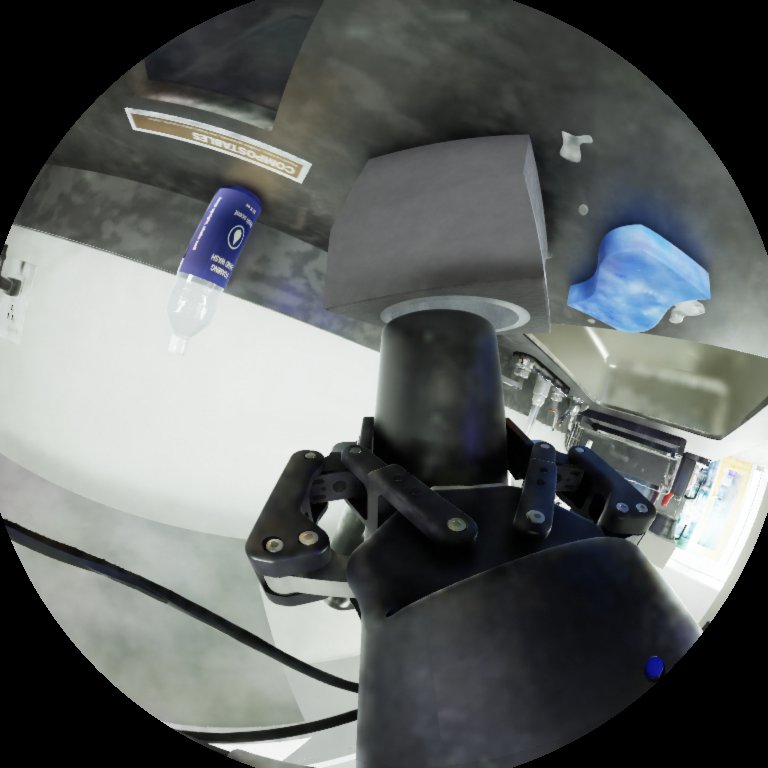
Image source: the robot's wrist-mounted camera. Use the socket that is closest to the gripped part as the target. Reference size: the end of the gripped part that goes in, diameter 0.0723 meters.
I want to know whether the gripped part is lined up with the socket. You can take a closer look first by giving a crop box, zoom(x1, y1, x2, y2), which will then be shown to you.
zoom(270, 240, 580, 550)
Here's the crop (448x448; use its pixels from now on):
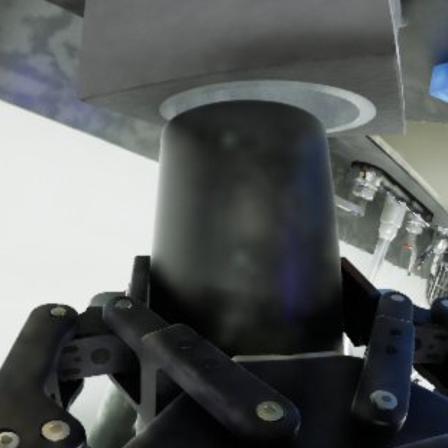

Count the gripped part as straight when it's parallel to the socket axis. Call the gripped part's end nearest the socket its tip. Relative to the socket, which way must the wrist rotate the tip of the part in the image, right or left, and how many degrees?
Right, 2 degrees

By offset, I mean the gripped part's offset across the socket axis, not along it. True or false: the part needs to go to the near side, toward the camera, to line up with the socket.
True

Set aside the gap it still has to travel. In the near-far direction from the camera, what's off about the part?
It's too far from the camera.

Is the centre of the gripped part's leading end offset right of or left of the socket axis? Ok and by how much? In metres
Left, 0.0100 m

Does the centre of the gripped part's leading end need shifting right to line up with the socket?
Yes

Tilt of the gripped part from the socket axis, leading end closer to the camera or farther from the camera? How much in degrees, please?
Farther, 9°

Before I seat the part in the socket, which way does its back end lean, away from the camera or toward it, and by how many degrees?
Toward the camera, by 9 degrees.

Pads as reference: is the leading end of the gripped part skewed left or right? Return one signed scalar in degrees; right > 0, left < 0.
0
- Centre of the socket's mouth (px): (267, 115)
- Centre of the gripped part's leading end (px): (243, 131)
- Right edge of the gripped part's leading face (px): (322, 130)
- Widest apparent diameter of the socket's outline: 184 px
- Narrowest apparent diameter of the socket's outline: 47 px
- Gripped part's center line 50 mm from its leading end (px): (245, 250)
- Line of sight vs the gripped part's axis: 69°
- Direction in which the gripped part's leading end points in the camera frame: [0.03, -0.99, 0.17]
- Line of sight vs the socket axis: 76°
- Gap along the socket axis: 0.0052 m
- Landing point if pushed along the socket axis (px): (243, 119)
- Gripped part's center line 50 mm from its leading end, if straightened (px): (241, 250)
